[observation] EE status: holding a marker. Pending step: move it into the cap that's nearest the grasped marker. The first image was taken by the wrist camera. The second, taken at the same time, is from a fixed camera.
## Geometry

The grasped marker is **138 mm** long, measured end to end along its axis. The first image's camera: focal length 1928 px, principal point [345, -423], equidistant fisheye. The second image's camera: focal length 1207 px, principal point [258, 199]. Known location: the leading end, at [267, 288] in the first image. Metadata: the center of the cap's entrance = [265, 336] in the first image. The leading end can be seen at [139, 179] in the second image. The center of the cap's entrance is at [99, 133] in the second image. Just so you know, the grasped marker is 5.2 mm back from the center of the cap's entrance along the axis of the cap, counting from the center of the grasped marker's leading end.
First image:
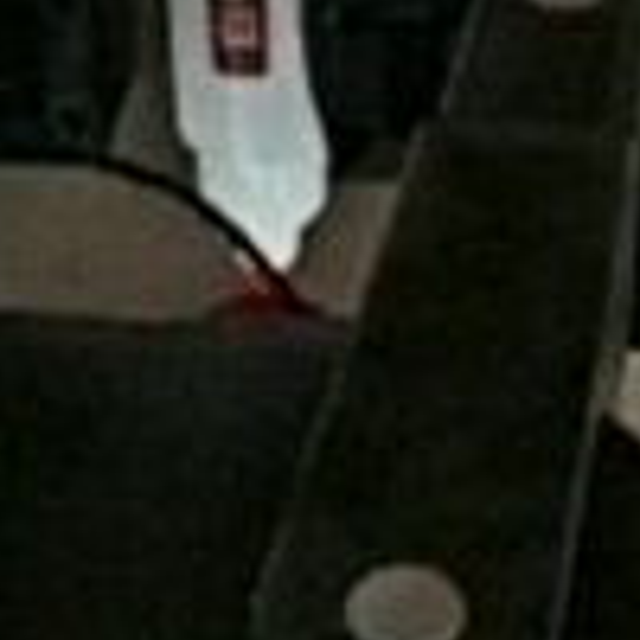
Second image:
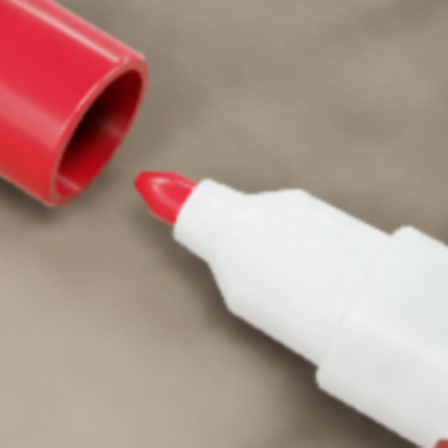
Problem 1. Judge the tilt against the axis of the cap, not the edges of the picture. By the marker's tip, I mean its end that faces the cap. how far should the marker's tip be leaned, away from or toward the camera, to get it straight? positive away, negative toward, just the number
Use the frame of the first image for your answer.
-3.9°

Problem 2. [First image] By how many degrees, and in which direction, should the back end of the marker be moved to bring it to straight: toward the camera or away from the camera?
3.9°, away from the camera

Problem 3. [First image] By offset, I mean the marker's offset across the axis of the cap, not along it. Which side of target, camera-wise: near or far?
Far.

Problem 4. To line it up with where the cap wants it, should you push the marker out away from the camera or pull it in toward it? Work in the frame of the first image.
Pull in
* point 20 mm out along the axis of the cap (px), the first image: [257, 195]
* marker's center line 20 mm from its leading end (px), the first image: [260, 151]
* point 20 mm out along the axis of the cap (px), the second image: [278, 243]
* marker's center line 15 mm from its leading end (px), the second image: [274, 255]
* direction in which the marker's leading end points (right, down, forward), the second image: [-0.85, -0.47, 0.22]
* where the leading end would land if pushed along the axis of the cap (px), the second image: [93, 150]
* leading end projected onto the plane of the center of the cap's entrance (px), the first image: [269, 324]

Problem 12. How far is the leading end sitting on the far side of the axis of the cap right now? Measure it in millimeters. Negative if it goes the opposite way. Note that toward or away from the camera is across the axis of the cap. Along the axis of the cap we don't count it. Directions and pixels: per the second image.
+1.3

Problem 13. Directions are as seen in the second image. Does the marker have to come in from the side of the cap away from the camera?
Yes
